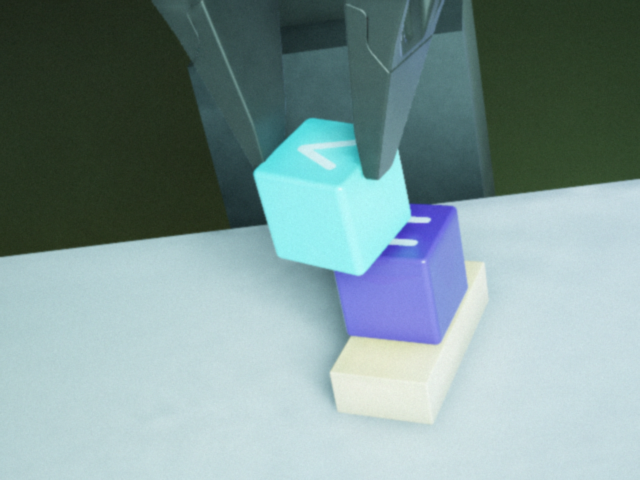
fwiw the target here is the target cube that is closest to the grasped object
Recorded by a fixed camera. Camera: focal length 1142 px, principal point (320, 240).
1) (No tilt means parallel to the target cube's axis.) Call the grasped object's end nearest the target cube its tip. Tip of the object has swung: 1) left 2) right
2
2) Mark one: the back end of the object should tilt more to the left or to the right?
right
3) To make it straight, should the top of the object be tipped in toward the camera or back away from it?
It should be tipped 4 degrees back away from the camera.
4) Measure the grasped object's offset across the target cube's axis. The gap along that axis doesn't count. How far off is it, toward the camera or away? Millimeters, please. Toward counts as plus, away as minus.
+2.8 mm
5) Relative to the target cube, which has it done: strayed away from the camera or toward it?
toward
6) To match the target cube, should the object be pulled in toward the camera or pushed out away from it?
Pushed out
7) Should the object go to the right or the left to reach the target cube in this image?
The right
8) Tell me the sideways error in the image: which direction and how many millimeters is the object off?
Left, 14.0 mm
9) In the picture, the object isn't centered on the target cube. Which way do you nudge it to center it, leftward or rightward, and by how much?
Rightward, 14.0 mm
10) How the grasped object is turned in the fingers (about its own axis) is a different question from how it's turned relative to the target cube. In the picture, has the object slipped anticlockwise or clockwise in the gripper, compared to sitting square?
clockwise
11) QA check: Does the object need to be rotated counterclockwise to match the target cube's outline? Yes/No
Yes
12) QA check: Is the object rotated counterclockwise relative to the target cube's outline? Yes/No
No
